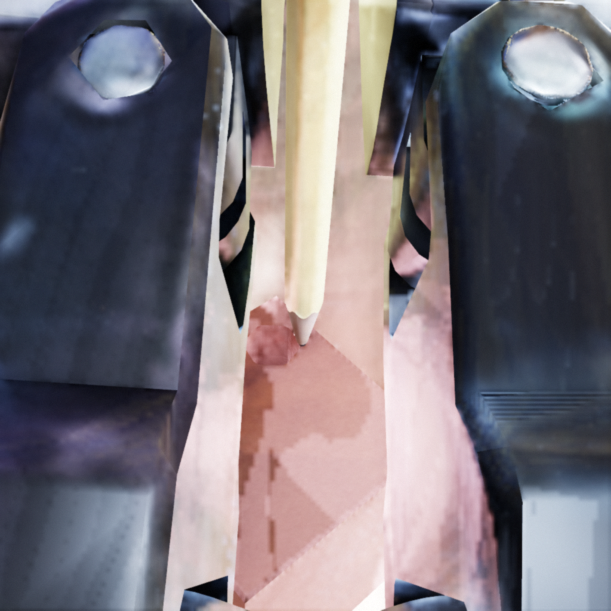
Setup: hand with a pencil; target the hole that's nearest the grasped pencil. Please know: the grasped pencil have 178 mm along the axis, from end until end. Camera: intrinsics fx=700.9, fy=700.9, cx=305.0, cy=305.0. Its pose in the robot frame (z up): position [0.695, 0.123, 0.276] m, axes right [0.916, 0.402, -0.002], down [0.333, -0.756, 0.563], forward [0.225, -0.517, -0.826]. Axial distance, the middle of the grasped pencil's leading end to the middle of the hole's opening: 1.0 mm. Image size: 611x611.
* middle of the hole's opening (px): [271, 344]
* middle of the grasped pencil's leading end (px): [301, 343]
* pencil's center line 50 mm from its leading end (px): [309, 177]
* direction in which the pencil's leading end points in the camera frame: [-0.03, 0.56, 0.83]
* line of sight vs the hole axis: 40 degrees
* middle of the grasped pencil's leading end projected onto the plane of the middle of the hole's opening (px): [301, 346]
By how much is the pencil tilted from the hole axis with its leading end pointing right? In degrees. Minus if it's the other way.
1
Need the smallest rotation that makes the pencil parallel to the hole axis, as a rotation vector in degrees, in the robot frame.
[-9, -3, -1]
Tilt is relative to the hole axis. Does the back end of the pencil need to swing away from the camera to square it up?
Yes
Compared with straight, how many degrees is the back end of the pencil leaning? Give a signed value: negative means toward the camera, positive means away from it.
-9°
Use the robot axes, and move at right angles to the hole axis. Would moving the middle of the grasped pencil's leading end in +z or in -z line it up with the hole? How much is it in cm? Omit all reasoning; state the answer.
0.0 cm
